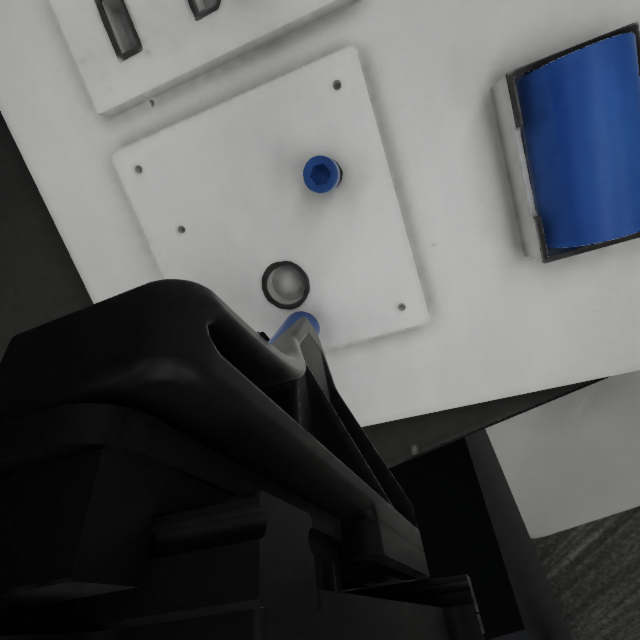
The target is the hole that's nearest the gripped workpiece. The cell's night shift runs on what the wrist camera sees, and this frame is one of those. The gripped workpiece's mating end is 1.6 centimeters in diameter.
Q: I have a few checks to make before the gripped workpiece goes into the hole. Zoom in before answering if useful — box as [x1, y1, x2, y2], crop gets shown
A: [150, 220, 350, 420]
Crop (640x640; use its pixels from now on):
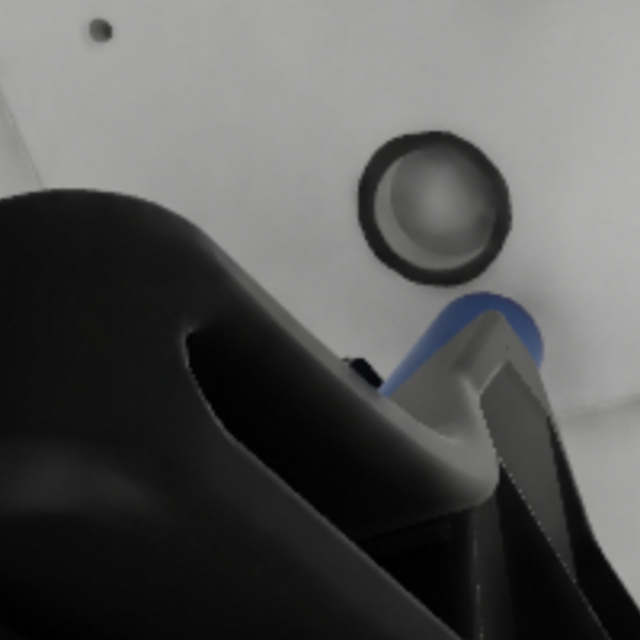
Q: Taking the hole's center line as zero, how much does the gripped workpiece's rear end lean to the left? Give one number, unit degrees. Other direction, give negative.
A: 0
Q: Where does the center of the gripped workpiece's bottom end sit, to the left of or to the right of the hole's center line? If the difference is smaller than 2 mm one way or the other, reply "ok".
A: Right
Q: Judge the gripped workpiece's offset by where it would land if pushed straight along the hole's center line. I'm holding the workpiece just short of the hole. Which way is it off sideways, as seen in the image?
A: Right.
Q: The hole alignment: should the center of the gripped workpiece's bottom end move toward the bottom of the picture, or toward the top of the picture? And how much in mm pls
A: 17.8 mm up
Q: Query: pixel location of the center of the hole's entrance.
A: (434, 210)
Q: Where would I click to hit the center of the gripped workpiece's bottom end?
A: (486, 347)
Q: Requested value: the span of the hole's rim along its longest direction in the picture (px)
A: 125
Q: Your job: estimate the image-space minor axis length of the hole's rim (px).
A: 116
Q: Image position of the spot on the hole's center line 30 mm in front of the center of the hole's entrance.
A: (371, 265)
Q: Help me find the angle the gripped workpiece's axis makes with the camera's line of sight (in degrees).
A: 21
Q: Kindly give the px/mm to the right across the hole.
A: 7.0
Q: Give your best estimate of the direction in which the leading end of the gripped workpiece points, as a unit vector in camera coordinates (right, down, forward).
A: [0.15, -0.28, 0.95]
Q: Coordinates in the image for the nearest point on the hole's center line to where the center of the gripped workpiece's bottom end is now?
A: (424, 218)
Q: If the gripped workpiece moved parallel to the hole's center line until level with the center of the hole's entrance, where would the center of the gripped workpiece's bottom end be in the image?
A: (494, 335)
